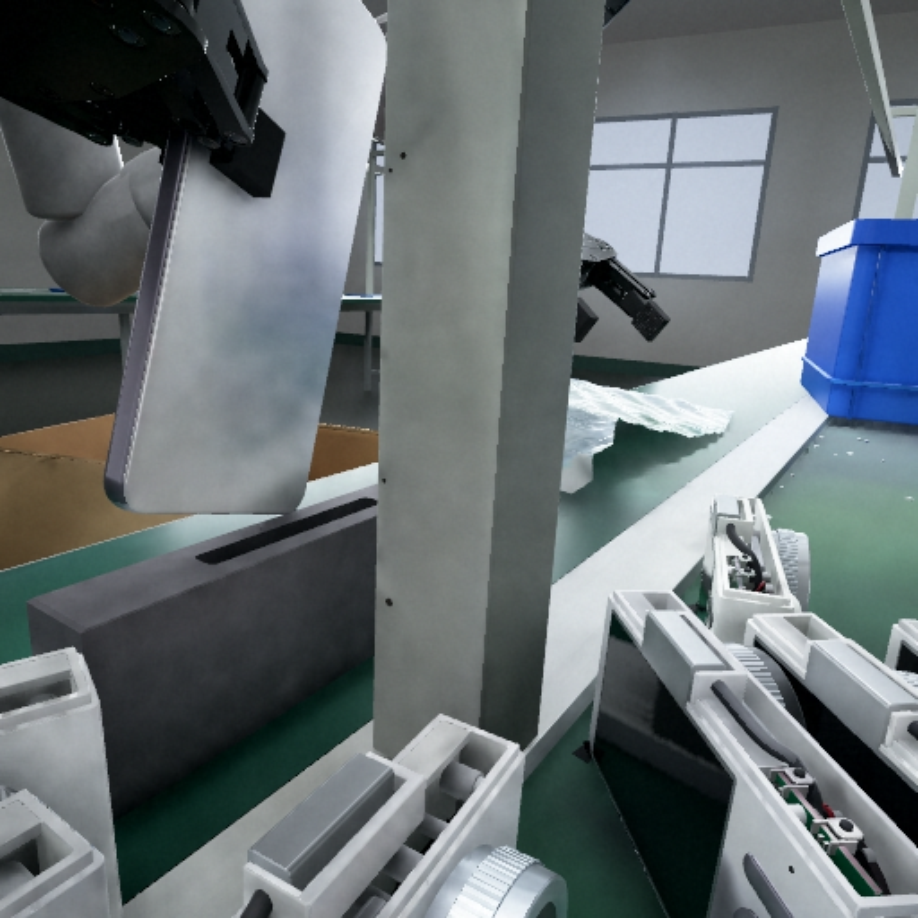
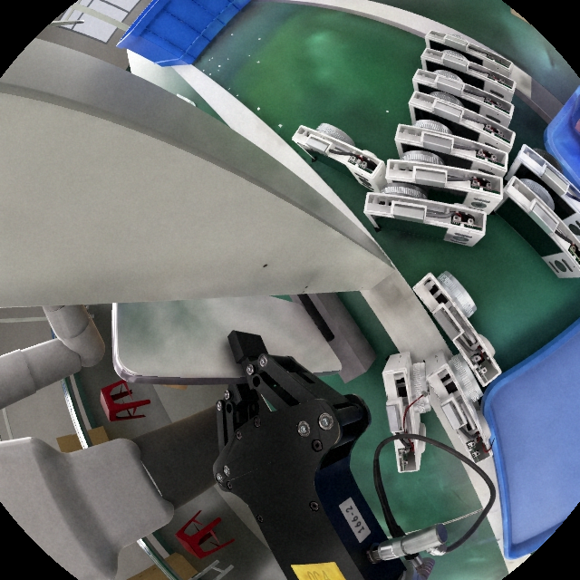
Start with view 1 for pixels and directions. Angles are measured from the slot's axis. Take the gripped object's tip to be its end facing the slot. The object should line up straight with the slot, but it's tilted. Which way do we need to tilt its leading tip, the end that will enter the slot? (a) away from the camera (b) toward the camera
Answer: a

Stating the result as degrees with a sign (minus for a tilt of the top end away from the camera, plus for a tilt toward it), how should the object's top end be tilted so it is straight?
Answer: +12.7°

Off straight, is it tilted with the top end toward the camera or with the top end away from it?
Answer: Top away

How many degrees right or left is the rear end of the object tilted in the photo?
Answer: 11.2° right.

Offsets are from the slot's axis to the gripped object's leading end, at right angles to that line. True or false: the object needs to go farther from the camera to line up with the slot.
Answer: True

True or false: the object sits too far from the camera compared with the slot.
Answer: False

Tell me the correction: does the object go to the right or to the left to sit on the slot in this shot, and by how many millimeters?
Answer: To the right, 25.7 millimeters
